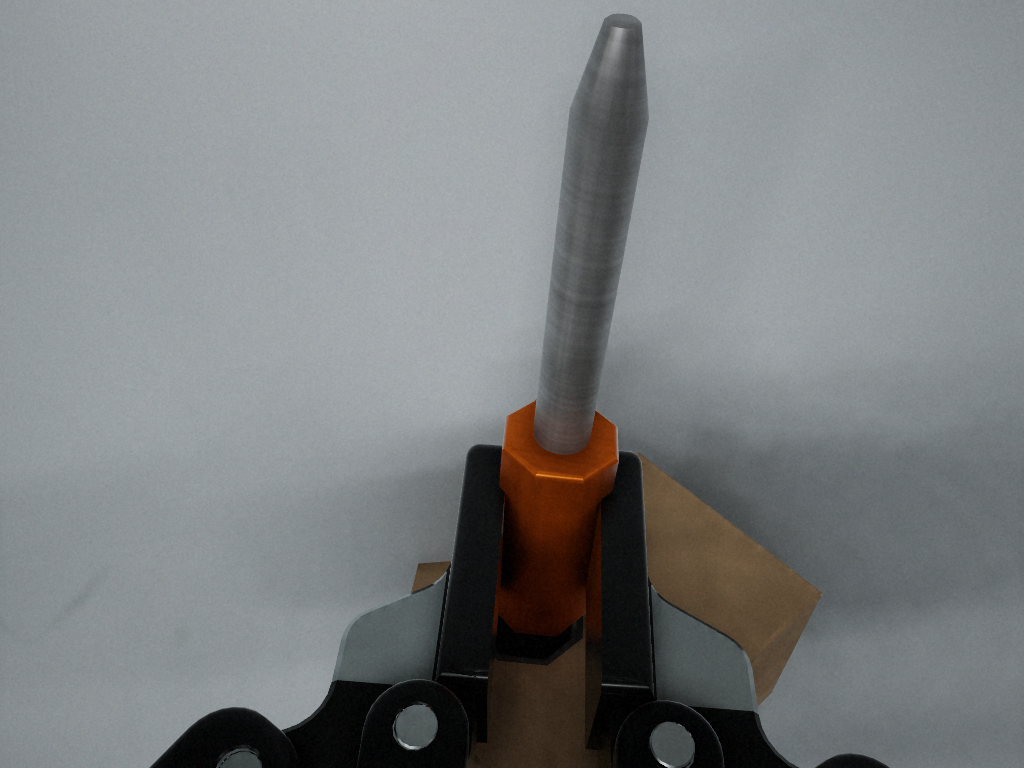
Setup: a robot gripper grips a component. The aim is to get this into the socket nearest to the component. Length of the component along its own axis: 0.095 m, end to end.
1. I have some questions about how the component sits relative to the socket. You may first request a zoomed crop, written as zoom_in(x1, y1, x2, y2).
zoom_in(360, 290, 750, 680)
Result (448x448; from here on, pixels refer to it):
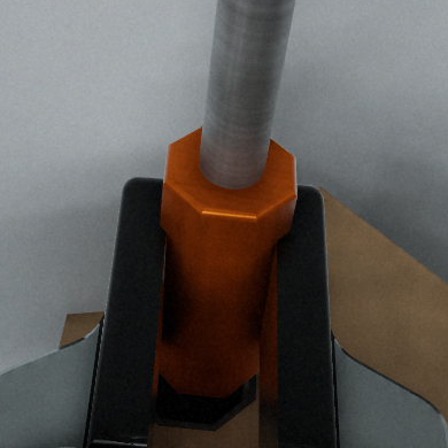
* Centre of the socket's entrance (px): (190,369)
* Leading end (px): (204,351)
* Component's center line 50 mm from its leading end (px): (240,103)
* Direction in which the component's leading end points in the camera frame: [-0.06, 0.74, 0.67]
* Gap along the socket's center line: 0.22 cm
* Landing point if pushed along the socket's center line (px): (202,360)

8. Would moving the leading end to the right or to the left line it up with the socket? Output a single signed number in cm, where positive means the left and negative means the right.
0.16

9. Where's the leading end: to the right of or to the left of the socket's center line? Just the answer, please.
Right

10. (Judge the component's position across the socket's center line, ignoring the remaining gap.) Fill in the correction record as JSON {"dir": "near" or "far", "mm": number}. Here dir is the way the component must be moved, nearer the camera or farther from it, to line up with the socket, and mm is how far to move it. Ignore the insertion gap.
{"dir": "near", "mm": 1.9}

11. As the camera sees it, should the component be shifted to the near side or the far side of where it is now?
the near side

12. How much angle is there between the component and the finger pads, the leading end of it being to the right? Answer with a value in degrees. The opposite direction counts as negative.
-2

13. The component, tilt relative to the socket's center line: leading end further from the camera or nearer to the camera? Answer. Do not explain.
Further

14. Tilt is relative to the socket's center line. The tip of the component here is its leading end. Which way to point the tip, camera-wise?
Toward the camera.

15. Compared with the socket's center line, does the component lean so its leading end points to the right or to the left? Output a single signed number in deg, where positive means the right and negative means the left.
0
